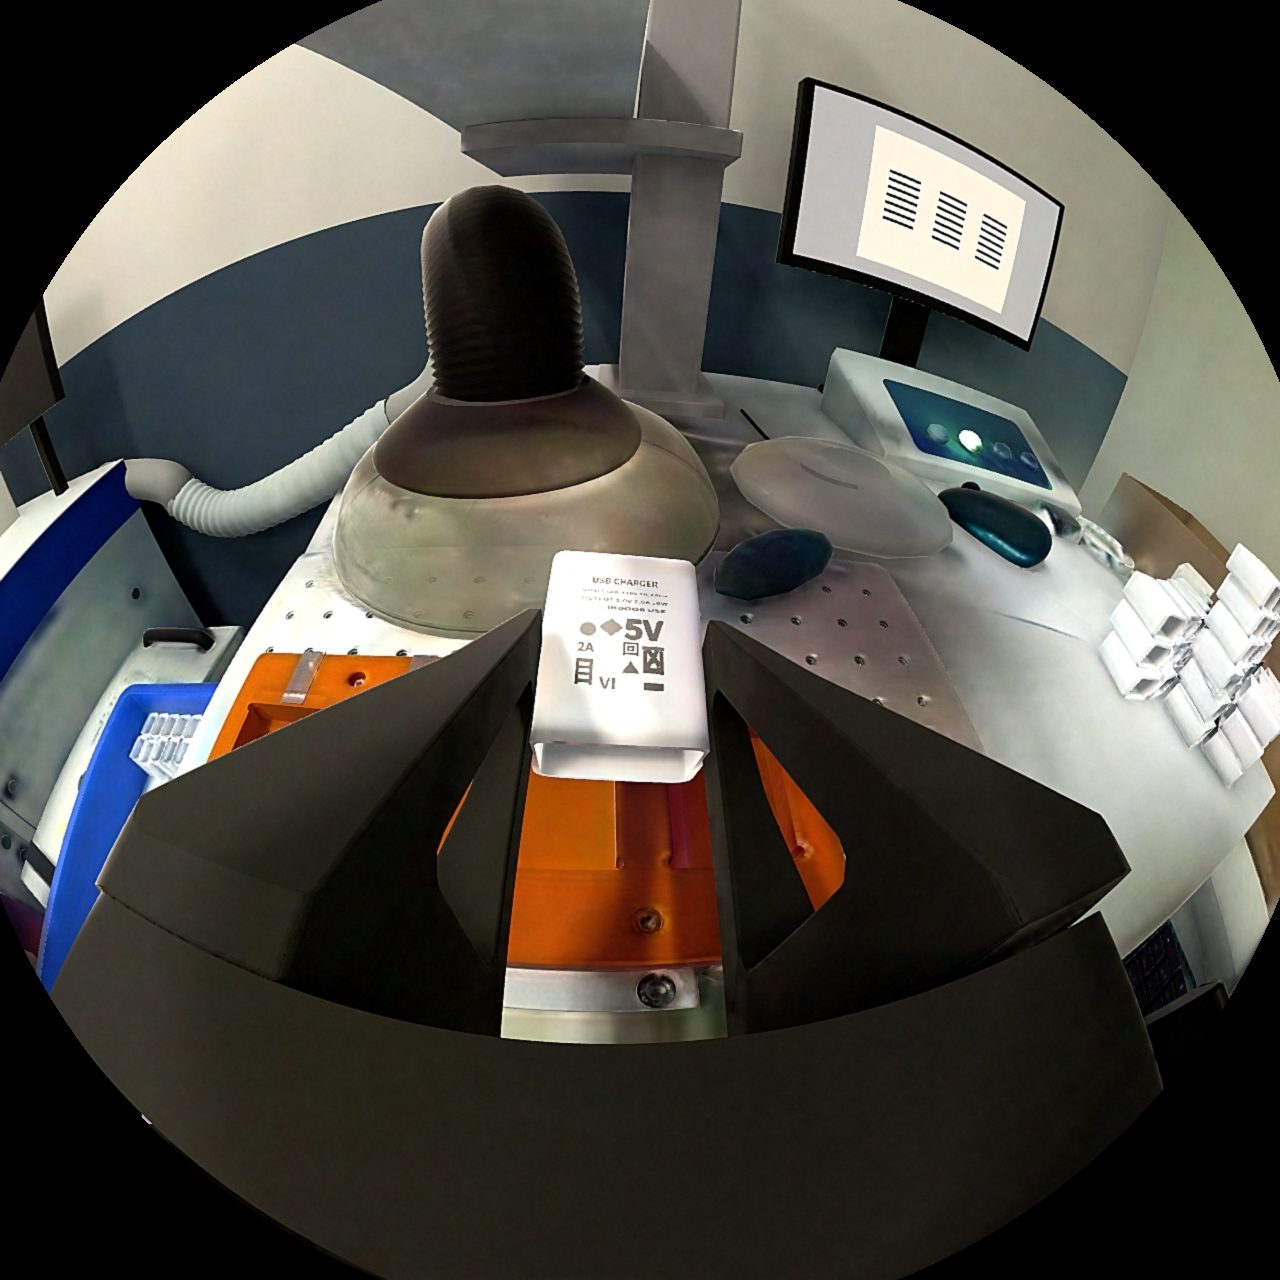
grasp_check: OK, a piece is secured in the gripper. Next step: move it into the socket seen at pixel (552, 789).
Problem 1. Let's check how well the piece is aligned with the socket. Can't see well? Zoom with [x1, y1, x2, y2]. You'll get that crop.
[400, 560, 810, 970]
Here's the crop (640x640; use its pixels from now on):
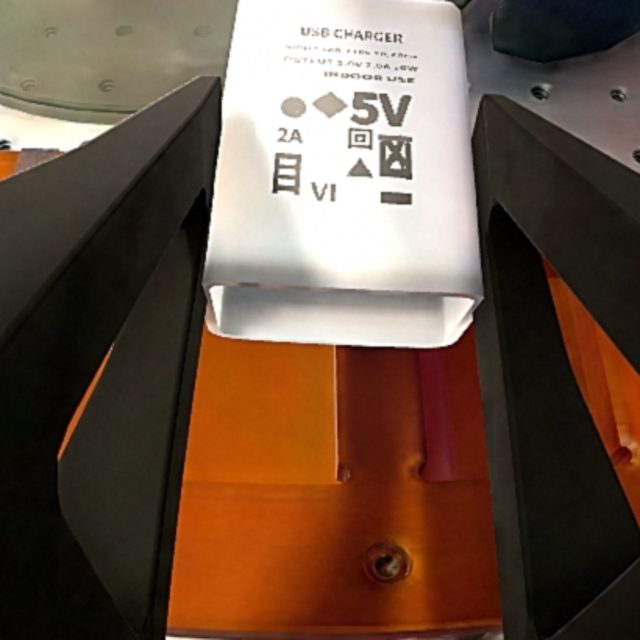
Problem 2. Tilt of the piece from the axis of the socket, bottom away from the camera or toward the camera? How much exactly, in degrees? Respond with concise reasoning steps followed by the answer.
Bottom at (335, 199)
20 mm back along its center line: (347, 131)
If it were straight, that would be at (340, 106)
The difference has a component of 22.9 px toward the camera
At about 5.45 px/mm, that's 22.9 / 5.45 = 4.2 mm
Its rear end leans asin(4.2 / 20) = 12° that way, so its bottom points away from the camera
=> away, 12°
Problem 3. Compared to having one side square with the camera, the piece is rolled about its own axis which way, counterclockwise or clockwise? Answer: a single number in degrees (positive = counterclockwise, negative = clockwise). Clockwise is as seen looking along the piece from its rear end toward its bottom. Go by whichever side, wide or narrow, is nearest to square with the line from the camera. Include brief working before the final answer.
Across its bottom, its midline runs from (229, 192) to (440, 205)
Square to the camera, that would run from (231, 180) to (440, 217)
So it's rolled about 7° counterclockwise
=> +7
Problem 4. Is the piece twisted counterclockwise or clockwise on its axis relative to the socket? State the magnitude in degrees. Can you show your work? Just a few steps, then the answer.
Across its bottom, its midline runs from (229, 192) to (440, 205)
Matched to the socket, that would run from (228, 195) to (440, 203)
So it's rolled about 2° clockwise
=> clockwise, 2°
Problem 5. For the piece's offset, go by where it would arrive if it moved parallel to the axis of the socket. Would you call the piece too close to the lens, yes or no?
No
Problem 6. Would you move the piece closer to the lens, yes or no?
Yes
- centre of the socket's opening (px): (237, 358)
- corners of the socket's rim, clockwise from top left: (150, 247), (342, 252), (348, 485), (118, 476)
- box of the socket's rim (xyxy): [118, 247, 348, 485]
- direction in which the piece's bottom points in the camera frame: [-0.12, 0.53, 0.84]
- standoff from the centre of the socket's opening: 32.4 mm
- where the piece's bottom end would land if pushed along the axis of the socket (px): (330, 306)
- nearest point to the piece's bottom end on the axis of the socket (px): (219, 259)
